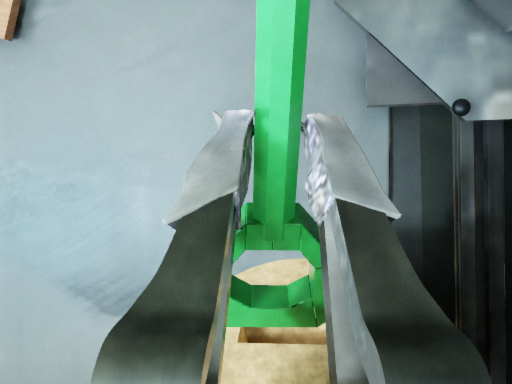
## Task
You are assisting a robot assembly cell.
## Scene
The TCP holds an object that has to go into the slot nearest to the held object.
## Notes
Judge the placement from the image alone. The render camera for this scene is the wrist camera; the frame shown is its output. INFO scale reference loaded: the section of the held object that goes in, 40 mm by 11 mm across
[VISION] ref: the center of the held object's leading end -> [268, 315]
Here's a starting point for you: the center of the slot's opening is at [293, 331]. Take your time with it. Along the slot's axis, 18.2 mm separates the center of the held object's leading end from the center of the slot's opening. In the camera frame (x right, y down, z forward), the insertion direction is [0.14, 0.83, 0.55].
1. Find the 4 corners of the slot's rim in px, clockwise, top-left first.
[242, 318], [349, 319], [349, 345], [237, 342]

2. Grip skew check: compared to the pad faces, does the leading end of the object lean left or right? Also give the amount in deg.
0°

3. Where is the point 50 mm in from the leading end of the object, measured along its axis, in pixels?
[274, 192]

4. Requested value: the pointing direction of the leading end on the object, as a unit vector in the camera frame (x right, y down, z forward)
[-0.02, 0.83, 0.55]

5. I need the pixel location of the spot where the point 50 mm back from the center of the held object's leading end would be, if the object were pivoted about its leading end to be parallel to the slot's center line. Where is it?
[247, 193]

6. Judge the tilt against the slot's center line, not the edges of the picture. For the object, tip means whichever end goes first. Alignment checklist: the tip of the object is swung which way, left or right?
left

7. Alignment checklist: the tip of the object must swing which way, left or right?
right

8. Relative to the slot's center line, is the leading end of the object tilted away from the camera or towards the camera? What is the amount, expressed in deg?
away, 1°

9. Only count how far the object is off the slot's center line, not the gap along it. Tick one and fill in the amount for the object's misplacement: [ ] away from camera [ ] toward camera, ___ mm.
Toward camera, 7.6 mm

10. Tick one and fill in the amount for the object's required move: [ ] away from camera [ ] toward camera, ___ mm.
Away from camera, 7.6 mm

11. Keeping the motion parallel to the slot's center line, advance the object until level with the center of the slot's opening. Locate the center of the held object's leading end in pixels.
[274, 350]

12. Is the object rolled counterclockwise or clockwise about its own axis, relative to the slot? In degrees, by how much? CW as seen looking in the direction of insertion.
counterclockwise, 9°

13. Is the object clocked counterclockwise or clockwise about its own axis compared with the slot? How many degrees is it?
counterclockwise, 9°
